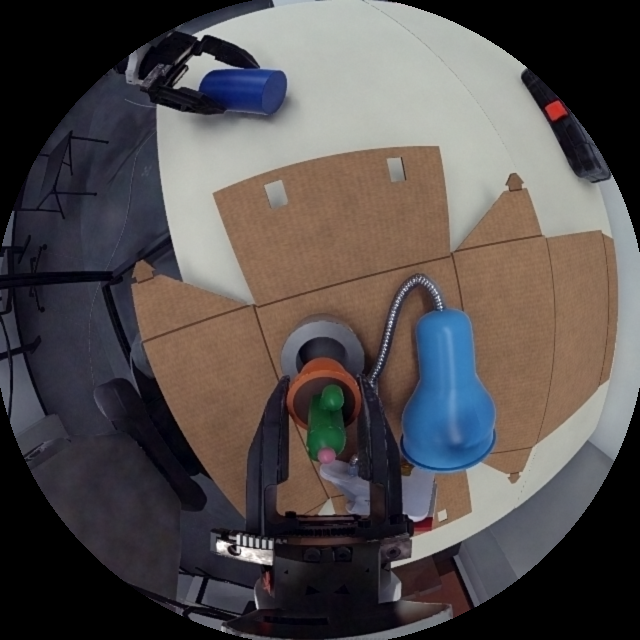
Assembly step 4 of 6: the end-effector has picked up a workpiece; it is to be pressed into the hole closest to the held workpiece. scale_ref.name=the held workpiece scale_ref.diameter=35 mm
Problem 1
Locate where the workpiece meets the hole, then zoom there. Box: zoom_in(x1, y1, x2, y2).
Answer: zoom_in(240, 290, 420, 470)
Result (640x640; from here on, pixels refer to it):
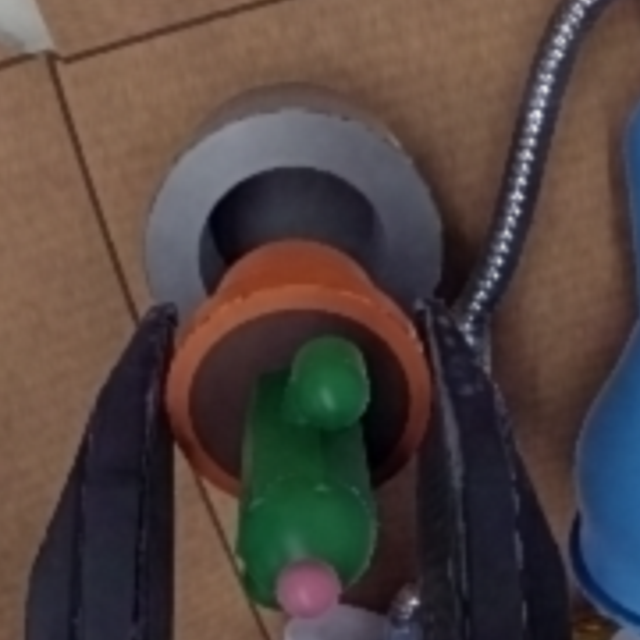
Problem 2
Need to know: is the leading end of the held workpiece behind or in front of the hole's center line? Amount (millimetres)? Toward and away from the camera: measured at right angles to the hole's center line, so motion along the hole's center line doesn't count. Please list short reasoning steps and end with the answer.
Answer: Leading end at [295, 317], hole at [293, 259]
Gap along the axis ≈ 23.8 mm
Pushed straight in, it lands at [293, 266]
Its miss has a component of 7.9 px away from the viewer
Scale that way ≈ 4.9 px/mm
Offset = 7.9 / 4.9 = 1.6 mm
Answer: behind, 1.6 mm
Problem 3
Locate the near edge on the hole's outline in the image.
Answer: [289, 165]
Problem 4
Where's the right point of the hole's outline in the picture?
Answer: [388, 254]
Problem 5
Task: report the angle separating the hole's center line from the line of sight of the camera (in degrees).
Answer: 20 degrees
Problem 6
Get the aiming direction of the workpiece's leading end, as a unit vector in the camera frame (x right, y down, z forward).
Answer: [-0.01, -0.17, 0.99]
